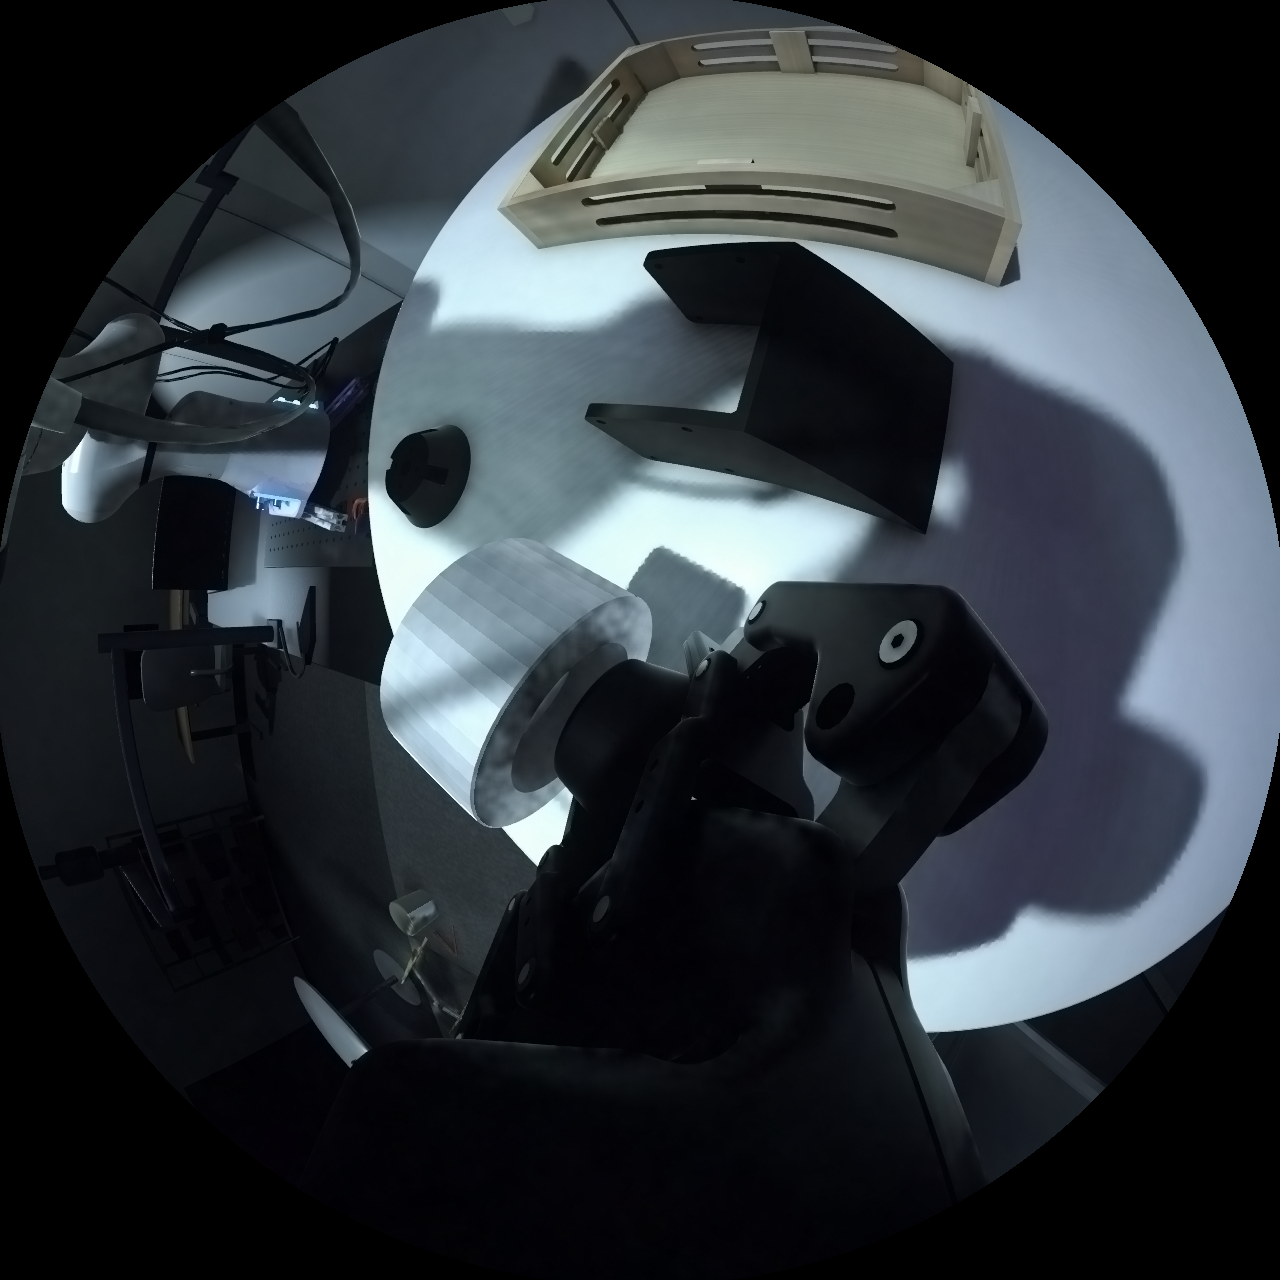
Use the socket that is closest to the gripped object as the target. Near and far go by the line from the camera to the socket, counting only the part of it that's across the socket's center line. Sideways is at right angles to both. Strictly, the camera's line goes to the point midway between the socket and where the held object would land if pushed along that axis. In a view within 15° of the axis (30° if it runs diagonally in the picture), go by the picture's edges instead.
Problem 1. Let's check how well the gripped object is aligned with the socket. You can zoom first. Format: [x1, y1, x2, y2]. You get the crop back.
[410, 590, 700, 880]
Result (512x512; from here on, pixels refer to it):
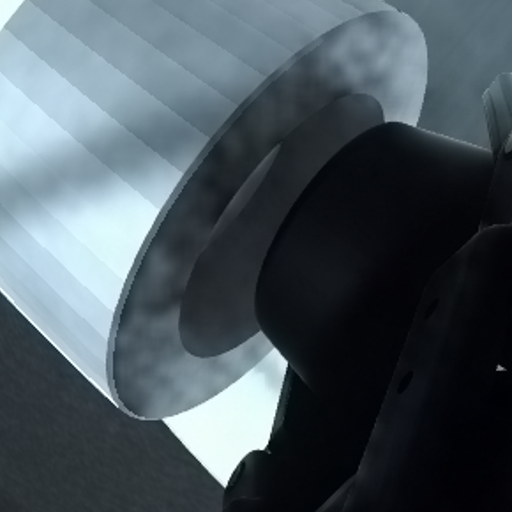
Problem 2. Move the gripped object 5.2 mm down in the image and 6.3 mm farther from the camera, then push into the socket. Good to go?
Not yet. That move goes the wrong way. Tilt the gripped object's back end 3.0° farther from the camera, pivoting on its leading end. Shift the gripped object 5.2 mm down in the image and 6.3 mm closer to the camera. Then guide it straight in.
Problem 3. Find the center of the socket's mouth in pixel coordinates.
(290, 231)
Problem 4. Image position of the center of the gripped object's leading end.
(335, 229)
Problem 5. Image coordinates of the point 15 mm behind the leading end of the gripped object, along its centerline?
(399, 272)
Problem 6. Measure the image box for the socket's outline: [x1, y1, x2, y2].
[178, 93, 383, 357]
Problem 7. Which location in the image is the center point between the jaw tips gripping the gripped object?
(433, 230)
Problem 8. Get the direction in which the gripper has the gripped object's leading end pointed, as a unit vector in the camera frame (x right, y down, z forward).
[-0.81, -0.46, 0.36]
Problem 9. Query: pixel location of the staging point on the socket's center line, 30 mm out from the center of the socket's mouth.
(425, 326)
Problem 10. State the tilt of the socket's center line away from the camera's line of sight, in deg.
70.2°
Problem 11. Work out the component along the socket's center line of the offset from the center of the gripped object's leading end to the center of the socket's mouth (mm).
4.7 mm
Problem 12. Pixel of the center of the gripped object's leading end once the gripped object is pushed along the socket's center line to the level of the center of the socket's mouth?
(315, 215)
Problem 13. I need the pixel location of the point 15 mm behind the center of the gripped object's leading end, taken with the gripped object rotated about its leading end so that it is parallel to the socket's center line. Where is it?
(400, 273)
